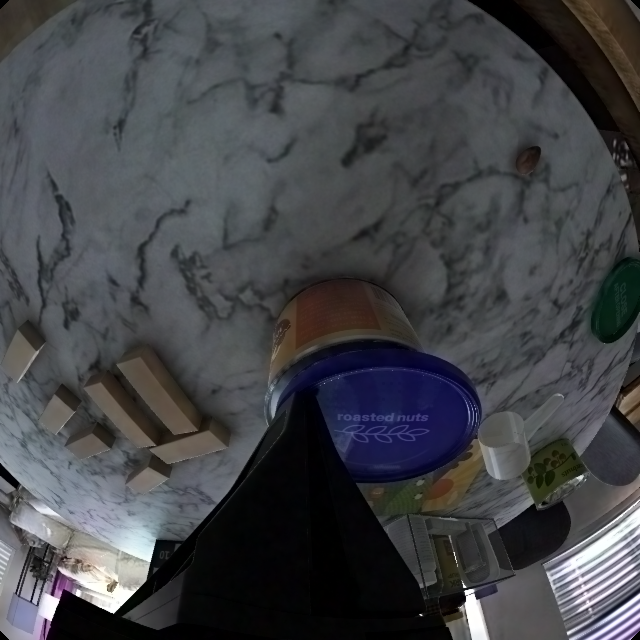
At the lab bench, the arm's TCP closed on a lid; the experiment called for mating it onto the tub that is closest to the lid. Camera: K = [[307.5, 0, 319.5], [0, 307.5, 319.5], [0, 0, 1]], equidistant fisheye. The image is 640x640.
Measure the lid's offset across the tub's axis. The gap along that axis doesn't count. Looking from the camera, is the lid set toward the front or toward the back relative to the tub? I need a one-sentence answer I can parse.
It is set toward the front.

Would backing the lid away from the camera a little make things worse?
No

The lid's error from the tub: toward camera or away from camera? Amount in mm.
Toward camera, 3.7 mm.

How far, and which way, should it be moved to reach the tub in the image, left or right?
8.6 mm left

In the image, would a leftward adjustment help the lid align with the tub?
Yes

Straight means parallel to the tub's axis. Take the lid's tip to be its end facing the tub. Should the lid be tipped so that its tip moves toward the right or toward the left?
Its tip should move toward the left.

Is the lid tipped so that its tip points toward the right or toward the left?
Its tip points toward the right.

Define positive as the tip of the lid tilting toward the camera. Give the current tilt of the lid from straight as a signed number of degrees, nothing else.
2
